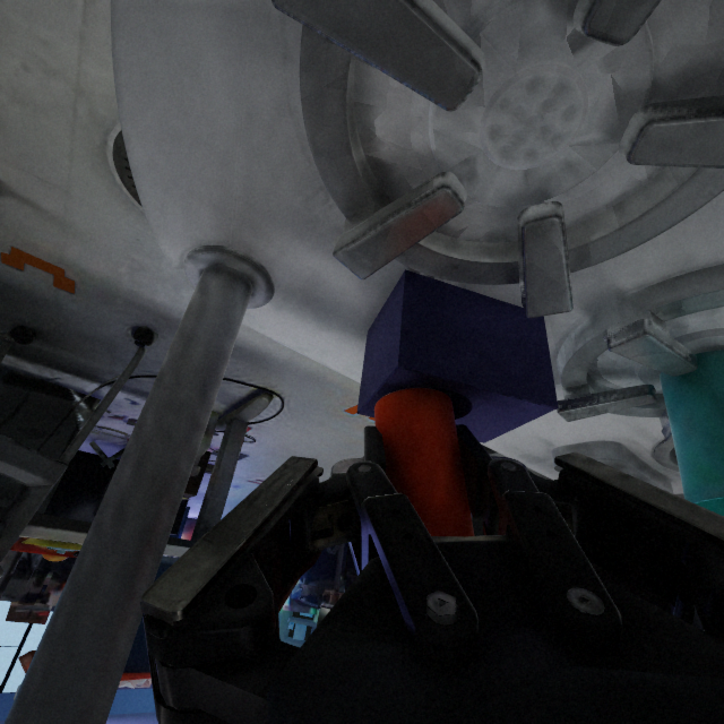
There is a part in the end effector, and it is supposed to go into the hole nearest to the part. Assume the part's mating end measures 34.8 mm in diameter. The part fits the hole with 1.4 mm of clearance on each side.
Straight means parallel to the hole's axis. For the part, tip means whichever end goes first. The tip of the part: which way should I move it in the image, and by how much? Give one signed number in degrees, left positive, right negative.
-8°
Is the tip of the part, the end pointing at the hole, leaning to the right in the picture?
No
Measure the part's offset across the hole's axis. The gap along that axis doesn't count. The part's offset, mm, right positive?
-8.2 mm
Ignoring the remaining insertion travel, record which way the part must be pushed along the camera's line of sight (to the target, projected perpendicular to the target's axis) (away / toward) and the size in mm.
Away, 6.4 mm
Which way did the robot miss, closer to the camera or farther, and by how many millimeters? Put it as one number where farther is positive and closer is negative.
-6.4 mm
